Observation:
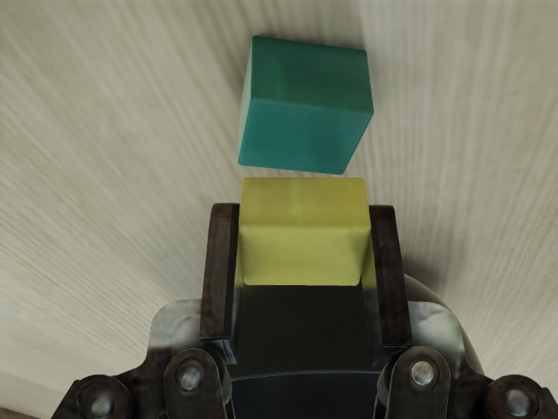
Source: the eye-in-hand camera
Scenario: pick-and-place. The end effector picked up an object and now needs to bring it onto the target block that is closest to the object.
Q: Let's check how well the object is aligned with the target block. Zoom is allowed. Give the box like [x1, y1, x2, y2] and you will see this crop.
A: [130, 70, 410, 350]
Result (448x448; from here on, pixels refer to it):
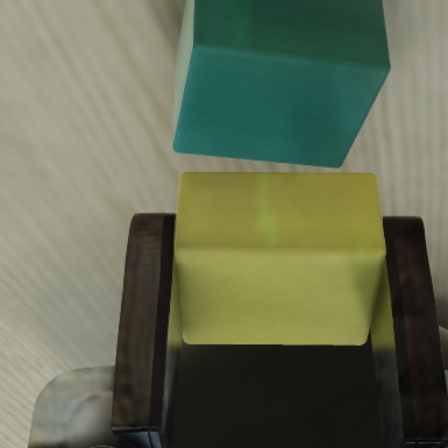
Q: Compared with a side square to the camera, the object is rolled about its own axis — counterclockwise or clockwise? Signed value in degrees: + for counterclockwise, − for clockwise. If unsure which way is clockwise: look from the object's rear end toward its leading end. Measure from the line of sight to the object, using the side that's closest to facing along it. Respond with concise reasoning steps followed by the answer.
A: Across its leading end, its midline runs from [183, 221] to [367, 222]
Square to the camera, that would run from [183, 224] to [368, 219]
So it's rolled about 3° clockwise
So: -3
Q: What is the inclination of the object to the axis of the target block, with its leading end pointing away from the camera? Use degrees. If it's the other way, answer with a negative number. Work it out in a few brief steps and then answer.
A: Leading end at [275, 222]
10 mm back along its center line: [276, 268]
If it were straight, that would be at [277, 273]
The difference has a component of 3.8 px toward the camera
At about 2.67 px/mm, that's 3.8 / 2.67 = 1.4 mm
Its rear end leans asin(1.4 / 10) = 8° that way, so its leading end points away from the camera
So: +8
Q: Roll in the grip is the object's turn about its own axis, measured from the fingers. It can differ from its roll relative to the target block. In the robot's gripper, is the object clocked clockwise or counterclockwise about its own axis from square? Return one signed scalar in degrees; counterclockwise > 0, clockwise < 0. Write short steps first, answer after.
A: Across its leading end, its midline runs from [183, 221] to [367, 222]
Square in the fingers, that would run from [183, 222] to [368, 221]
So it's rolled about 1° clockwise
So: -1
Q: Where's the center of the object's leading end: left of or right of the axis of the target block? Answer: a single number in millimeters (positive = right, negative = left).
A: -0.5
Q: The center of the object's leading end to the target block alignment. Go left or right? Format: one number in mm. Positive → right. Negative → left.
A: +0.5
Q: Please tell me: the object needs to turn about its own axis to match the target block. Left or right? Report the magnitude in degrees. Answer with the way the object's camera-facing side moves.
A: Right, 10°
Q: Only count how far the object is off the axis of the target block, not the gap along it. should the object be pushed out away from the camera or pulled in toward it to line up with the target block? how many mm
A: pulled in toward the camera, 4.0 mm
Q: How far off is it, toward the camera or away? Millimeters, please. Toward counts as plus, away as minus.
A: -4.0 mm
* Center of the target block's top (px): [274, 115]
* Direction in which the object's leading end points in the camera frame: [0.01, -0.79, 0.62]
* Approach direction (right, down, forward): [-0.01, -0.87, 0.50]
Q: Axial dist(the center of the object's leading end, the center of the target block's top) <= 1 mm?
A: No
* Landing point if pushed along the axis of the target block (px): [272, 128]
